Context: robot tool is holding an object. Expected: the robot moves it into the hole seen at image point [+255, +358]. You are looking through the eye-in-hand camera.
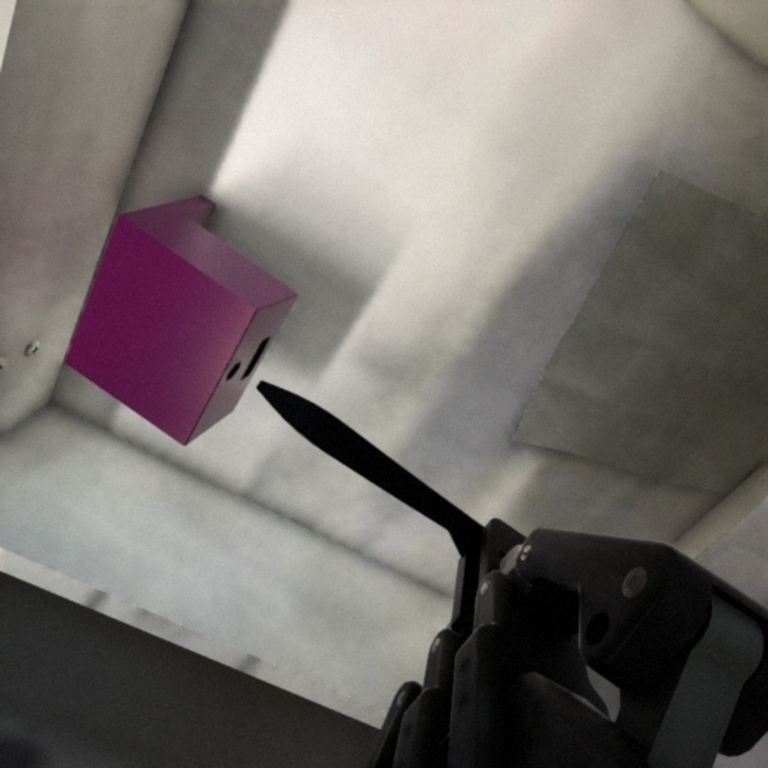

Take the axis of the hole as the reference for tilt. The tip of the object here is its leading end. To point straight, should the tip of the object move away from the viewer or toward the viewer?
toward

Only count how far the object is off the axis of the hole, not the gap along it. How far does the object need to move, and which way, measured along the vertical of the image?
7 mm toward the top

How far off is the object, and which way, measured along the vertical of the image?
7 mm toward the bottom

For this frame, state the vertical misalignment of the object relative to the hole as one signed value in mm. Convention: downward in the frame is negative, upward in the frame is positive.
-7 mm
